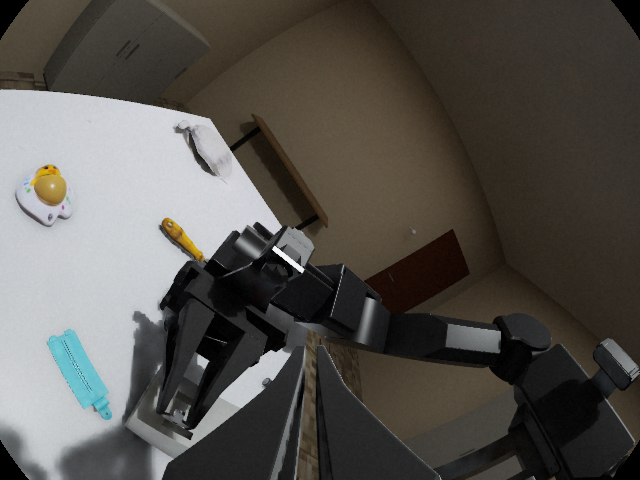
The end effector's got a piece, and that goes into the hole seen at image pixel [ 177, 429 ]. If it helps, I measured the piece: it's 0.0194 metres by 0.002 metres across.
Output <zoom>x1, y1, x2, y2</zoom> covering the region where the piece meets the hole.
<zoom>110, 360, 220, 470</zoom>
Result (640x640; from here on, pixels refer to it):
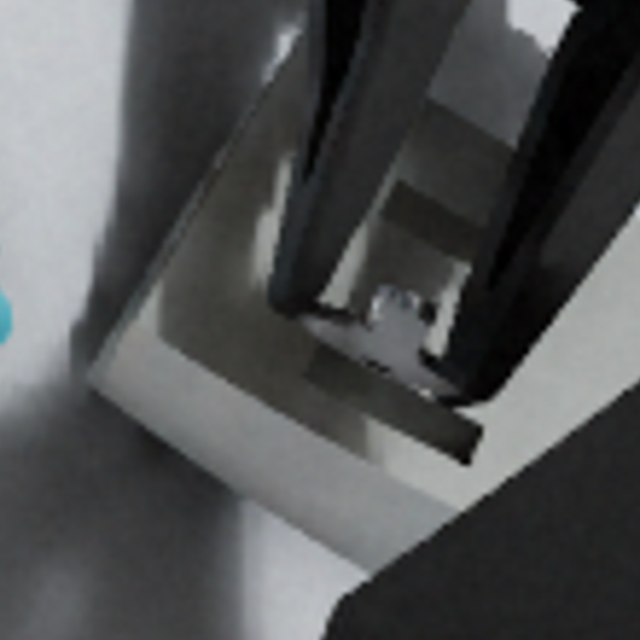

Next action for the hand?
Tilt the piece's tail end 5° right and 14° toward the top of the picture, pivoting on its leading end. Roll it 2° clockwise, as seen from its tail end. Shift the piece 7.6 mm right and 8.4 mm toward the top of the picture. Then slide it straight in.

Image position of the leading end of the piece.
(377, 363)

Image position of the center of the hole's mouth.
(394, 404)

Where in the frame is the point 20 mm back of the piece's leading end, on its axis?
(392, 338)

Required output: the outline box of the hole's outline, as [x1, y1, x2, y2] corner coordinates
[302, 336, 485, 468]

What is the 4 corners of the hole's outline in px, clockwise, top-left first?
(321, 336), (485, 426), (469, 468), (302, 378)

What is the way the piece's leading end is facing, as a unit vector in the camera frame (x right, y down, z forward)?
[-0.53, 0.69, 0.49]

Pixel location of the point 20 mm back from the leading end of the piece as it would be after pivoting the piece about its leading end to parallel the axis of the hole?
(425, 310)

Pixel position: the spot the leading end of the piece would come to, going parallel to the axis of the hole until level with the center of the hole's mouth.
(321, 423)

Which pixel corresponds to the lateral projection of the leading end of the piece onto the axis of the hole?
(458, 341)
